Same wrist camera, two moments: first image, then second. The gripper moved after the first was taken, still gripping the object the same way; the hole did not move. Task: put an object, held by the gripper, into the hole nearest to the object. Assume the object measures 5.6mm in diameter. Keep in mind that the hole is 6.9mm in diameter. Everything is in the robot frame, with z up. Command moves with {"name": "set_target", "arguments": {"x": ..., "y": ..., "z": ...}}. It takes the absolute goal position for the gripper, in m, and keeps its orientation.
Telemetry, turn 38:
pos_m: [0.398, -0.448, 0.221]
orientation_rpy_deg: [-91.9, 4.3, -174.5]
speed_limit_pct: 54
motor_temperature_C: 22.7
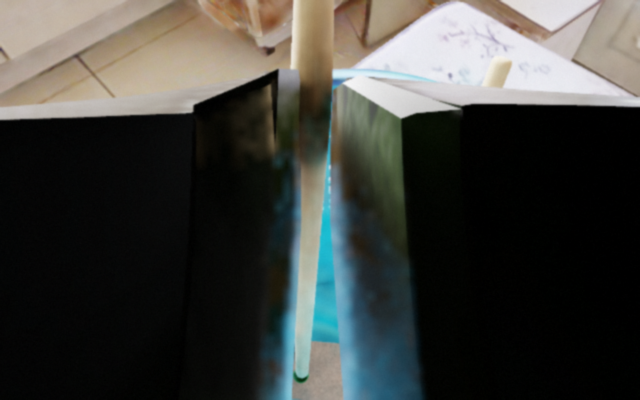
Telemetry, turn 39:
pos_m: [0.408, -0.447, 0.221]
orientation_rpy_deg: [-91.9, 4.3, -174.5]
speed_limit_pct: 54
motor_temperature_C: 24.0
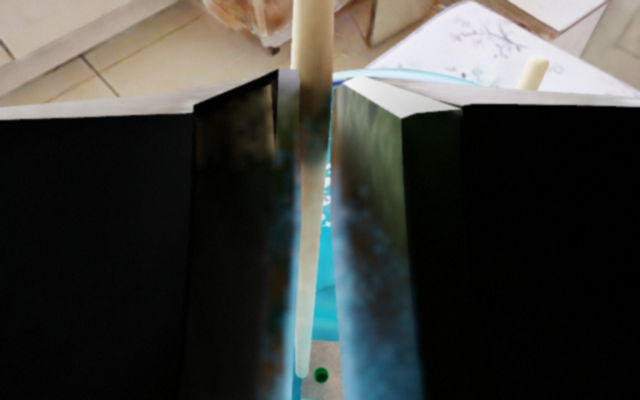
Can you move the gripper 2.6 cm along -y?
{"name": "set_target", "arguments": {"x": 0.408, "y": -0.473, "z": 0.221}}
